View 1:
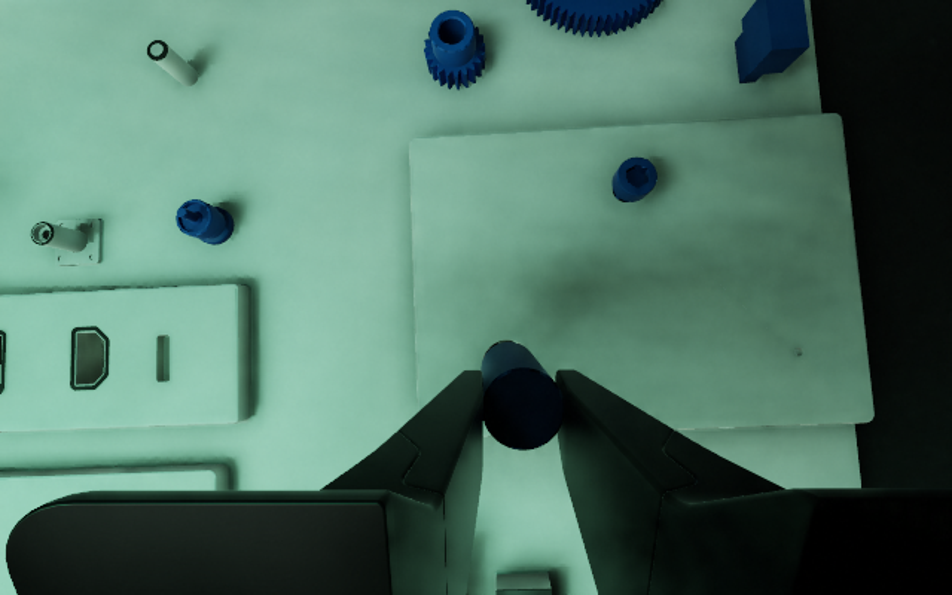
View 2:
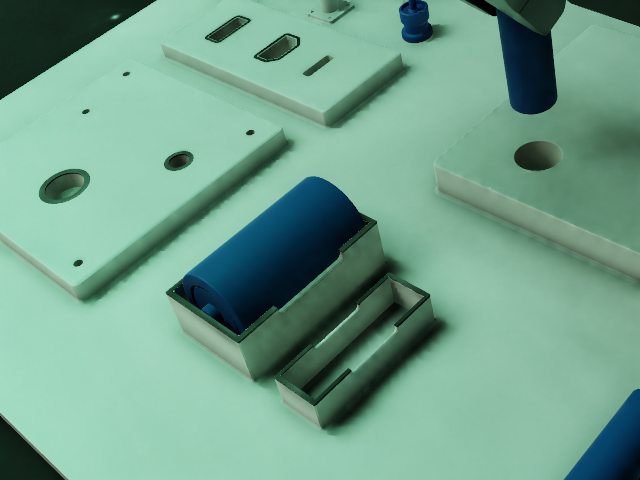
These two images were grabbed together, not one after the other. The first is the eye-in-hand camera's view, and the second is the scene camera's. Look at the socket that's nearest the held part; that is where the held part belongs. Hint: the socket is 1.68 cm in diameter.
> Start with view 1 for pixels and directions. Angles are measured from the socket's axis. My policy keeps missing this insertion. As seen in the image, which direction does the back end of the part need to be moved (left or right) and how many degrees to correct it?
Left, 2.0 degrees
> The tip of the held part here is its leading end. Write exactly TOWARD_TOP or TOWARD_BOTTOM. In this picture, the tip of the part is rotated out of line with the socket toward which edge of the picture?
TOWARD_TOP
